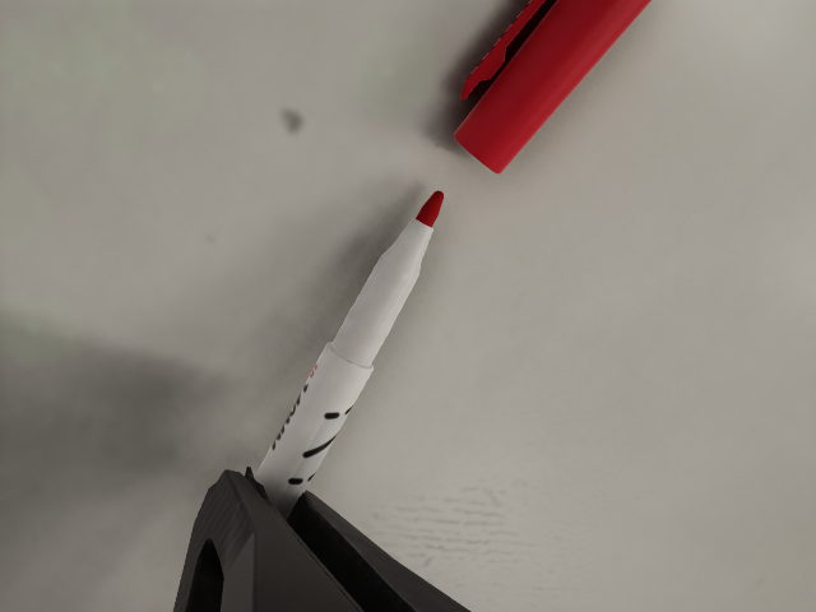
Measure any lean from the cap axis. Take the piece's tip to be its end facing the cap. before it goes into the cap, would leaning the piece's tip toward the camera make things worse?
no

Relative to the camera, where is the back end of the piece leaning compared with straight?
Toward the camera

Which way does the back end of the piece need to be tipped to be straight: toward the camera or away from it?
The back end needs to be tipped away from the camera.

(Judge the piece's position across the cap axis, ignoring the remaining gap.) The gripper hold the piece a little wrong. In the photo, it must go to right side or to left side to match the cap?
Right side

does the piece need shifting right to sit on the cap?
yes

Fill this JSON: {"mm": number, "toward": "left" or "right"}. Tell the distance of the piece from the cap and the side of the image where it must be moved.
{"mm": 0.8, "toward": "right"}

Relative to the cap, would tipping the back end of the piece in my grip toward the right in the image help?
No

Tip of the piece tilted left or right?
Left
